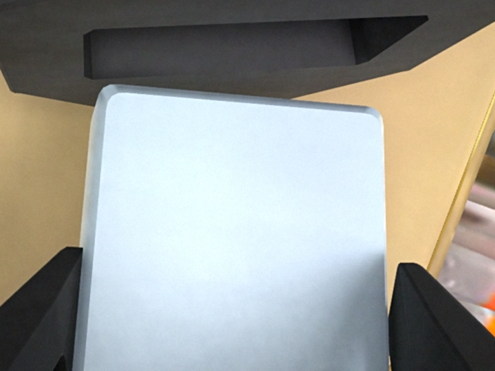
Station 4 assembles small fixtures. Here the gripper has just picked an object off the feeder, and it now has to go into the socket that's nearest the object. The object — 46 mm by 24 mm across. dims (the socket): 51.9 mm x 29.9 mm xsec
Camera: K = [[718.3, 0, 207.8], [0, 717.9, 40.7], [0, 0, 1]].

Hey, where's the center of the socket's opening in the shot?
(245, 50)
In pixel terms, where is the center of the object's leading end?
(231, 104)
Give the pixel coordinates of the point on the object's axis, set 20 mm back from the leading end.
(227, 225)
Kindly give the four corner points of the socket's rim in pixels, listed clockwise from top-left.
(83, 29), (436, 14), (363, 64), (83, 80)
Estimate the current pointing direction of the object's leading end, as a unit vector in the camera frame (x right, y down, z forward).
[0.04, -0.96, 0.28]
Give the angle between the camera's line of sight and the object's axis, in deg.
78.7°
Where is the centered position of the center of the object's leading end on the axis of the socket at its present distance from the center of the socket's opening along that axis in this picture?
(250, 93)
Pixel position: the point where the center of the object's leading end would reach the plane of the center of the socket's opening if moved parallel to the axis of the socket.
(227, 63)
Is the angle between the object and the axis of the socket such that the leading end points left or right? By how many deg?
Right, 7.9°
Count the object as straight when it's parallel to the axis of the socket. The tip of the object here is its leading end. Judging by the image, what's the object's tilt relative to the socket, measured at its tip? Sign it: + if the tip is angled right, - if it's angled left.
7.9°
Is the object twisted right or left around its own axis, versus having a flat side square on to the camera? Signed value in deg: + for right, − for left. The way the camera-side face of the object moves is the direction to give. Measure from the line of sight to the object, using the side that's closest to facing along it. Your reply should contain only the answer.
13.1
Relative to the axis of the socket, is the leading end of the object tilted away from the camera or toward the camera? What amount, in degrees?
Away, 1.1°
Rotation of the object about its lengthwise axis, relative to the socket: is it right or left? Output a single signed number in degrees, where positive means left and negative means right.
-2.5
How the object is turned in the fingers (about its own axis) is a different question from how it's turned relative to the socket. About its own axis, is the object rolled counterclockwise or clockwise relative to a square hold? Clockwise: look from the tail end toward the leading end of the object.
Clockwise
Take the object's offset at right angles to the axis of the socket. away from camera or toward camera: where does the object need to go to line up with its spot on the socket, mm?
toward camera, 8.1 mm
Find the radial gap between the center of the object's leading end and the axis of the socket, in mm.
8.7 mm
